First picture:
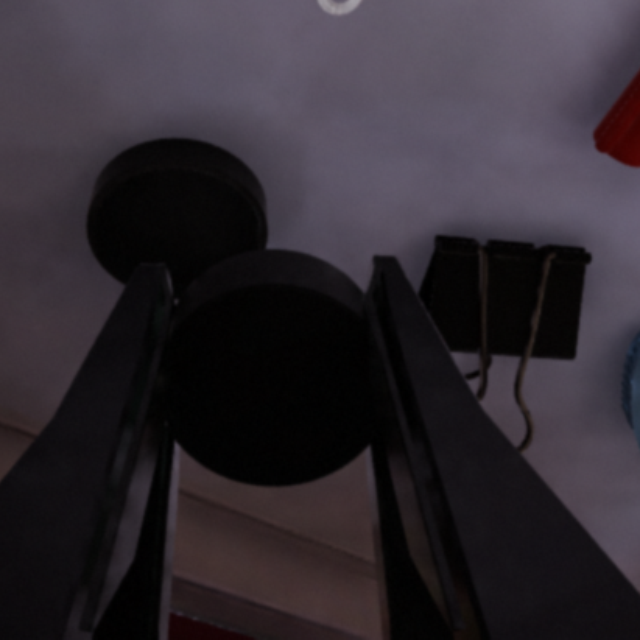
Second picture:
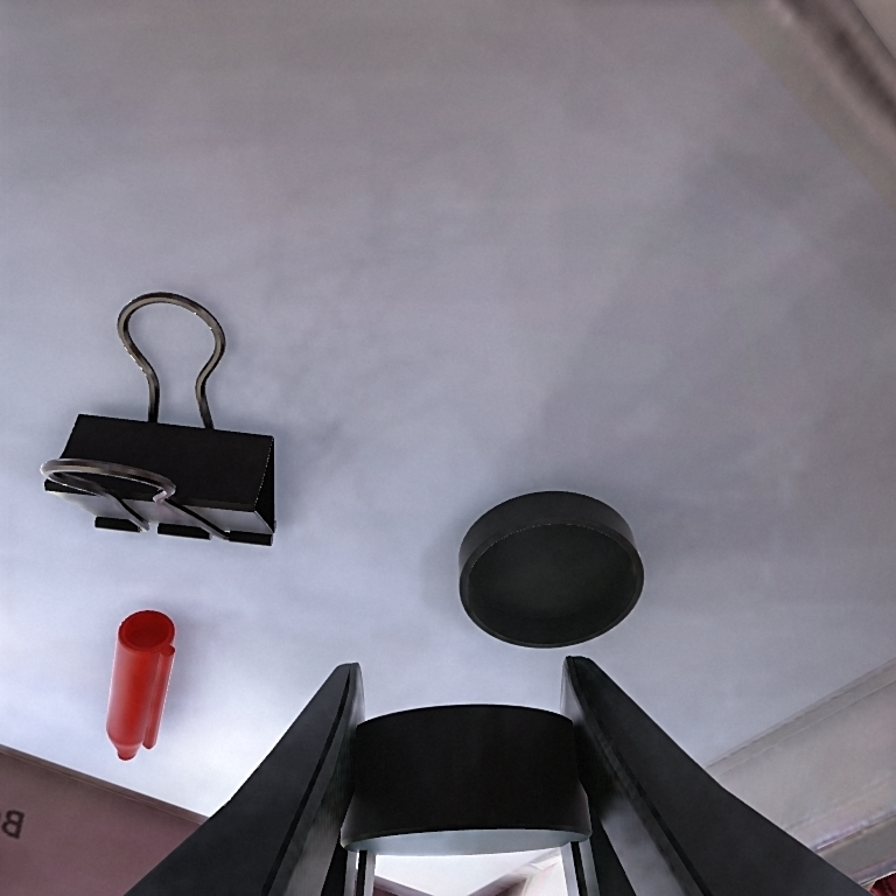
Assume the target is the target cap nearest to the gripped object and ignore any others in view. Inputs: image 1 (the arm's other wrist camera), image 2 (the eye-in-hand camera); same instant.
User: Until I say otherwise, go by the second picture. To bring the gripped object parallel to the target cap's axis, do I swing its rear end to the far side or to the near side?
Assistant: near side
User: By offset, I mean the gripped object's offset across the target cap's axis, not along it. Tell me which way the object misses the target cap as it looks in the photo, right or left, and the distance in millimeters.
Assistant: Left, 16 millimeters
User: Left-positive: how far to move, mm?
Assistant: -16 mm
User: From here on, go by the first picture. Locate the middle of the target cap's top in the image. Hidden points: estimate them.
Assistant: x=177, y=236
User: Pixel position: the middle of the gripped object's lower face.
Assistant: x=273, y=346
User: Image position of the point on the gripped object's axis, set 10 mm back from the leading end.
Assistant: x=273, y=381
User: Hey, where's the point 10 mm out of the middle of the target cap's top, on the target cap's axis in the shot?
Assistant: x=174, y=276
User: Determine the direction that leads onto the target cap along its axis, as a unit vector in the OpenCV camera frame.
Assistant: [-0.02, -0.68, 0.74]
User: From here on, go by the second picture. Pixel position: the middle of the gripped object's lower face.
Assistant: x=461, y=734
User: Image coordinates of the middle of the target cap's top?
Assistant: x=551, y=589
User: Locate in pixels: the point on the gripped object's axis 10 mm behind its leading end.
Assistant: x=465, y=817
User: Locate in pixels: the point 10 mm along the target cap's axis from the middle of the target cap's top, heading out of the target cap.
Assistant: x=559, y=636
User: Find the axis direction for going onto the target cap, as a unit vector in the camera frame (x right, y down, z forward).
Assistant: [0.00, -0.56, 0.83]
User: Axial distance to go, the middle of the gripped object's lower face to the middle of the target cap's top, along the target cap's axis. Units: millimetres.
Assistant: 26 mm
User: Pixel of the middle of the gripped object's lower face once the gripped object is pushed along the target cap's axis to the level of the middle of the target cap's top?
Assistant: x=459, y=592
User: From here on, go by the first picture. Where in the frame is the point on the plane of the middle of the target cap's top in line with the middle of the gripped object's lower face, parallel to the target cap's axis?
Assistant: x=267, y=231
